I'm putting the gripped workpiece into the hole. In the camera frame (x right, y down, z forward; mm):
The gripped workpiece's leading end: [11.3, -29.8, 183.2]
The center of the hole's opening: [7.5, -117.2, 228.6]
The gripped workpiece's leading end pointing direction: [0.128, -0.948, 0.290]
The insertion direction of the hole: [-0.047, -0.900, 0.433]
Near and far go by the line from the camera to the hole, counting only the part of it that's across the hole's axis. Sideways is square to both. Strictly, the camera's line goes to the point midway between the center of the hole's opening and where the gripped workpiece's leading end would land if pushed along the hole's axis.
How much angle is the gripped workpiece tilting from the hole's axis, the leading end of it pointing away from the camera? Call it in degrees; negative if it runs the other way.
-8
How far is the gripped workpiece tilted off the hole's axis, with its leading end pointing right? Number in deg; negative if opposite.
11
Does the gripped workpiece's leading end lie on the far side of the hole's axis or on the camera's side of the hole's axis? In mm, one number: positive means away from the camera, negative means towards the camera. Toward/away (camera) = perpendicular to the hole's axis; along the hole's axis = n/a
-3
